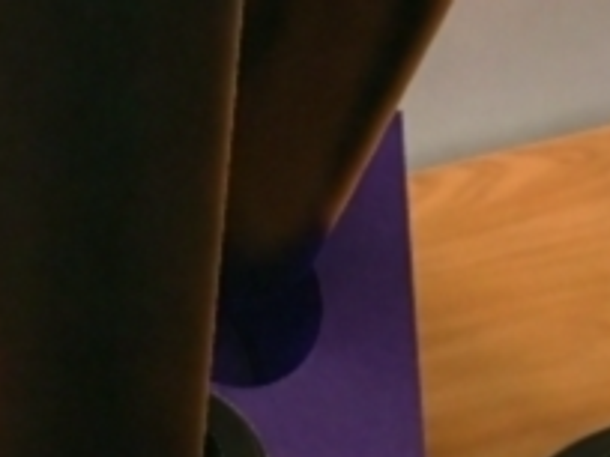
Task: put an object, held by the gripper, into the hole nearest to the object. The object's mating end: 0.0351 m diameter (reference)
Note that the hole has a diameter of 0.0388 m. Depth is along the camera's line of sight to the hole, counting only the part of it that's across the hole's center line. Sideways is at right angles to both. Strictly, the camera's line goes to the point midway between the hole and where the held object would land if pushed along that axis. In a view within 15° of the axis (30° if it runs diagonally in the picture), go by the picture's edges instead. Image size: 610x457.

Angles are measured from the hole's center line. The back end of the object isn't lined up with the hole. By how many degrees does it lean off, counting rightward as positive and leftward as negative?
-9°
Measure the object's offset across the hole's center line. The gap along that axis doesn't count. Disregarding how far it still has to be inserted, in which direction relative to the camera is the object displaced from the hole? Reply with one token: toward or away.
away
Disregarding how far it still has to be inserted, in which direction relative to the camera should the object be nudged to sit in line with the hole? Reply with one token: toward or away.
toward
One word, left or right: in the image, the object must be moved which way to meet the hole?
right
